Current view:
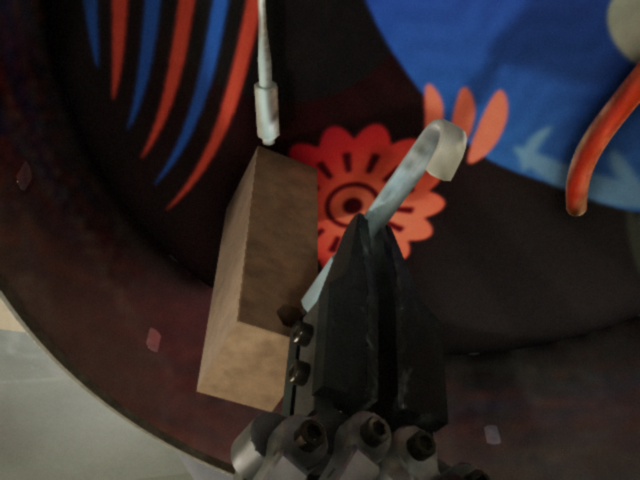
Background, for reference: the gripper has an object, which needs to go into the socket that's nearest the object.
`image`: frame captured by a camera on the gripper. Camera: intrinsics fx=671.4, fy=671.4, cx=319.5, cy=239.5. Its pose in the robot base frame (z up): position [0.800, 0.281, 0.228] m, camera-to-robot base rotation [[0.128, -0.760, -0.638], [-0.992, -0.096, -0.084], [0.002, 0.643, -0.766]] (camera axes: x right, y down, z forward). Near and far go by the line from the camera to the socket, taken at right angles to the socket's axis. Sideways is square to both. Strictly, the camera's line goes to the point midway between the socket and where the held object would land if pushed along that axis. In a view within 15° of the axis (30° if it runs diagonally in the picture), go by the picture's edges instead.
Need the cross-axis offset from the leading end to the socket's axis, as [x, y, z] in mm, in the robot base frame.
[1.6, 4.9, 2.9]
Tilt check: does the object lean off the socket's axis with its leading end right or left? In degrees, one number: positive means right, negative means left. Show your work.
Leading end at [307, 314]
50 mm back along its center line: [395, 192]
If it were straight, that would be at [390, 191]
The difference has a component of 4.8 px right
At about 3.92 px/mm, that's 4.8 / 3.92 = 1.2 mm
Its rear end leans asin(1.2 / 50) = 1° that way, so its leading end points left
Final answer: -1
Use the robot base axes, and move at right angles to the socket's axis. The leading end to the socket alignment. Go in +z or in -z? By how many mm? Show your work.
Move right ≈ -3.7 mm, along [-0.29, -0.88, 0.39]
Move away from the camera ≈ -4.7 mm, along [-0.12, -0.37, -0.92]
z: -3.7 × 0.39 + -4.7 × -0.92 = 2.9 mm
Final answer: 2.9 mm +z
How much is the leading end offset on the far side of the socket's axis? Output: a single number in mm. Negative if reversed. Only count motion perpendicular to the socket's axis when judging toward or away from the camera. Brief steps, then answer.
Leading end at [307, 314], socket at [291, 316]
Gap along the axis ≈ 0.1 mm
Pushed straight in, it lands at [307, 314]
Its miss has a component of 10.7 px away from the camera
Scale that way ≈ 2.27 px/mm
Offset = 10.7 / 2.27 = 4.7 mm
Final answer: 4.7
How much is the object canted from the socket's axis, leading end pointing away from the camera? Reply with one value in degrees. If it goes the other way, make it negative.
-1
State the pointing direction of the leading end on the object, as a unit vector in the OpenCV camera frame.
[-0.46, 0.68, 0.57]
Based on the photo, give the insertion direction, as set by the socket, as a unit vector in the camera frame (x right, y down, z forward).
[-0.43, 0.69, 0.58]
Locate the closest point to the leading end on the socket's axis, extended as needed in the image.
[291, 316]
